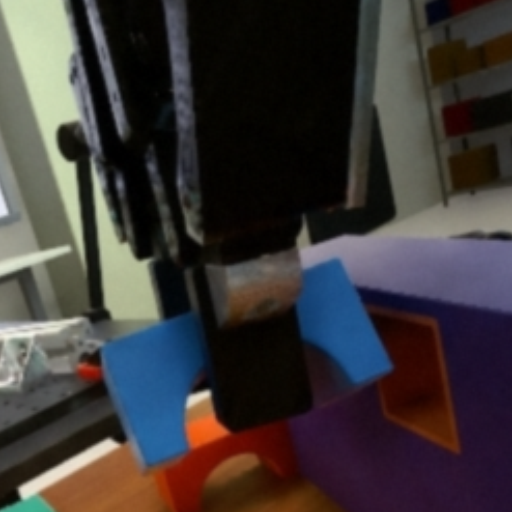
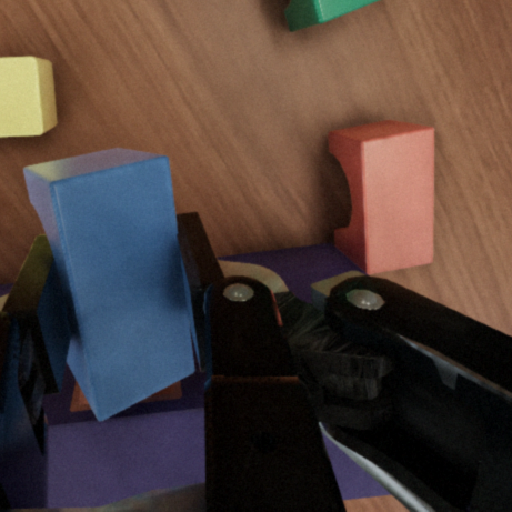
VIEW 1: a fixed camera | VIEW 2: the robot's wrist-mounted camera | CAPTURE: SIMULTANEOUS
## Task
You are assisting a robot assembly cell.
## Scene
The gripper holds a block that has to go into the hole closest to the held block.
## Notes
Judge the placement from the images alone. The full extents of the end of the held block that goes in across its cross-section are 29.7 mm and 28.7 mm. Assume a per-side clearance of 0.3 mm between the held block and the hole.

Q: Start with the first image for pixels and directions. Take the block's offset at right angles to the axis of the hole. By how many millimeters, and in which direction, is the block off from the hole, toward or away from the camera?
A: 3.6 mm toward the camera
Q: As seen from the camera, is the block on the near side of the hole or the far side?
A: near
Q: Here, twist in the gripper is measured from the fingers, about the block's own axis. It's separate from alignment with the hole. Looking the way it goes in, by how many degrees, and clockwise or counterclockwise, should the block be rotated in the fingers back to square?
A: It should be rotated 26° clockwise back to square.
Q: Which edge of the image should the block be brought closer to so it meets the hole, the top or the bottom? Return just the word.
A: bottom
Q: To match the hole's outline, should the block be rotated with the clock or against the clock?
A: with
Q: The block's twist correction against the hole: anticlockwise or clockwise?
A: The twist correction is clockwise.
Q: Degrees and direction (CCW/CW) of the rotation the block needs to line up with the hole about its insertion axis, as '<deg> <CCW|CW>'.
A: 27 CW
